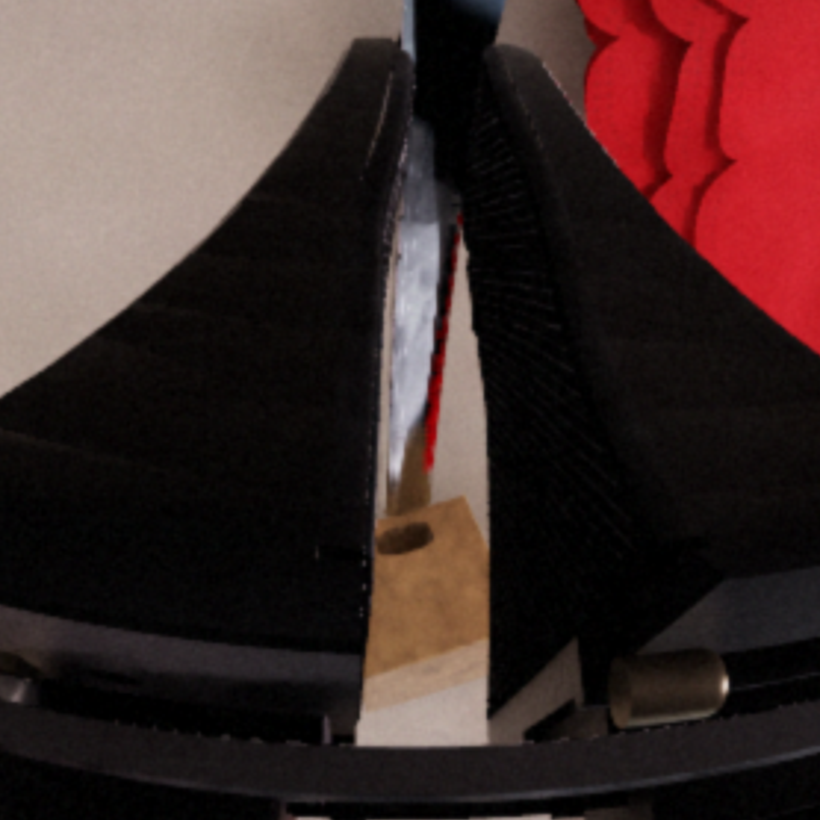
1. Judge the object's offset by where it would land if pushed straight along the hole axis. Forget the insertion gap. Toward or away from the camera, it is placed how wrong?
Too far away from the camera
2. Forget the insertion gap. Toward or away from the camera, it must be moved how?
Toward the camera
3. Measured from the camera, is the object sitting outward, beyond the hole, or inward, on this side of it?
Outward
